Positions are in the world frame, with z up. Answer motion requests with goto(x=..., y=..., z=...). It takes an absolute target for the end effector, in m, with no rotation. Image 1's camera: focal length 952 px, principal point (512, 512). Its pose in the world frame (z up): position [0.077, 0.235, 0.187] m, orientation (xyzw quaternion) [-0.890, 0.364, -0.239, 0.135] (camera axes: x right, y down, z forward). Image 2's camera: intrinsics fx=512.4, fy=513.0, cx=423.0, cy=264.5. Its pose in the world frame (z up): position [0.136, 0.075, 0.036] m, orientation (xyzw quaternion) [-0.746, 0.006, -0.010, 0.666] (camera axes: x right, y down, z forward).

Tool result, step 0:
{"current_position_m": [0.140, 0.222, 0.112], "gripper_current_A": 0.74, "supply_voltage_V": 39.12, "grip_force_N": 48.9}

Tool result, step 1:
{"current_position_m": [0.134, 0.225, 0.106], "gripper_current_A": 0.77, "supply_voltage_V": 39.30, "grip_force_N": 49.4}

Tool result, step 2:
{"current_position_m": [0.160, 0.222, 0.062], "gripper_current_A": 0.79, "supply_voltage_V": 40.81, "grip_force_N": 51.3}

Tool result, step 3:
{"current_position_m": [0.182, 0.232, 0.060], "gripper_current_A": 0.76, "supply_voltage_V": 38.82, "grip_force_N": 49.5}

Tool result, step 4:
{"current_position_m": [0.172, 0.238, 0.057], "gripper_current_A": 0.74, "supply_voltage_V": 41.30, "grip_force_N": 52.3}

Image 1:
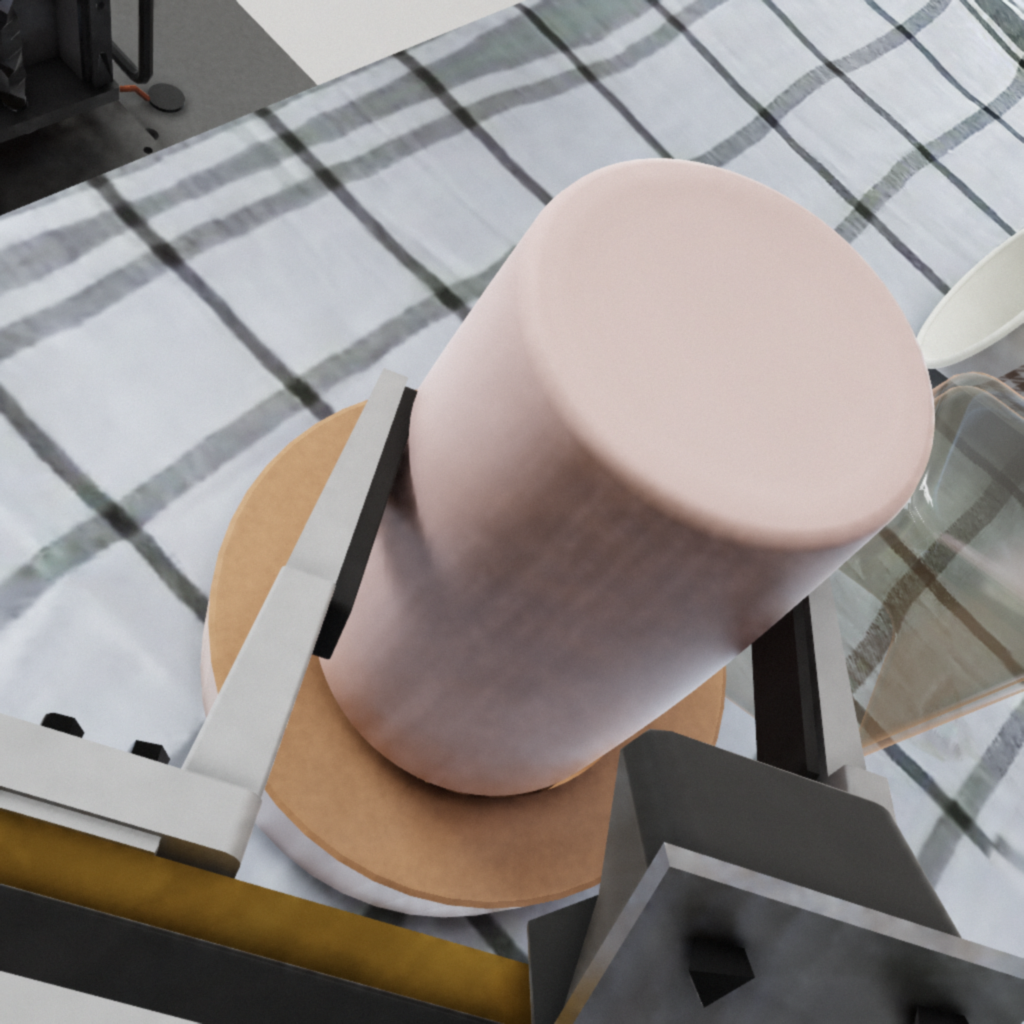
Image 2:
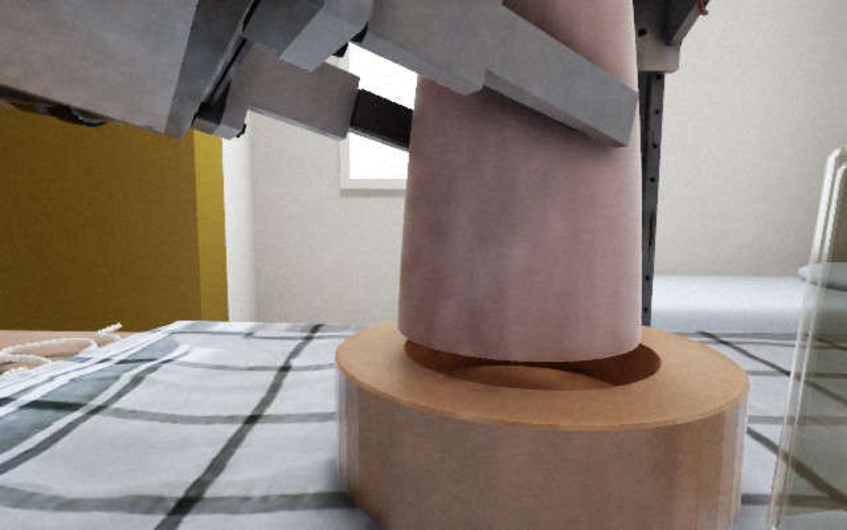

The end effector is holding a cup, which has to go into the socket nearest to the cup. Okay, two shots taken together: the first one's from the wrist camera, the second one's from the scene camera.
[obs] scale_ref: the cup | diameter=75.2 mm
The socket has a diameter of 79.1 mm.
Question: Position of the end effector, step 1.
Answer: [0.134, 0.225, 0.106]

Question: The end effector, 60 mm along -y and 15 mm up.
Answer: goto(x=0.172, y=0.178, z=0.072)

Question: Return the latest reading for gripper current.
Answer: 0.74 A
